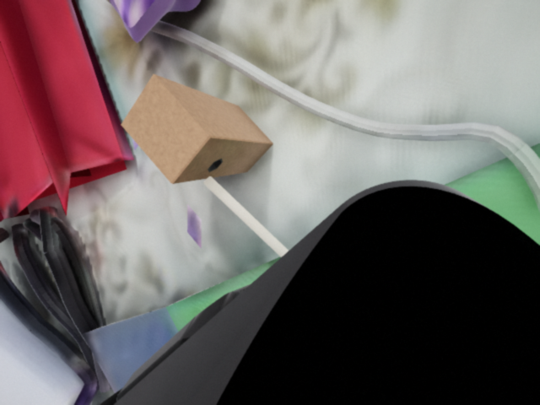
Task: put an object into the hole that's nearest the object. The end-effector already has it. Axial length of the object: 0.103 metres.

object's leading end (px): [206, 179]
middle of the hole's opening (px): [215, 165]
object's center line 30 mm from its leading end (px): [266, 236]
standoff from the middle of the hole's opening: 1.7 mm
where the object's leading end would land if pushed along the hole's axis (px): [203, 176]

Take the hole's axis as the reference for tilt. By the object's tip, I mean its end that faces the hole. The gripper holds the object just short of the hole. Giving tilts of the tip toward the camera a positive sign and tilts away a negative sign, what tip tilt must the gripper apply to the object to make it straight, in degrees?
-10°

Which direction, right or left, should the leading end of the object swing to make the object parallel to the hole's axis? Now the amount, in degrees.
right, 5 degrees

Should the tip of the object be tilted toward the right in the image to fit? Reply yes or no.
yes

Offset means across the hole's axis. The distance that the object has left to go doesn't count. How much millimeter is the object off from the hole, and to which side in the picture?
5.7 mm to the left
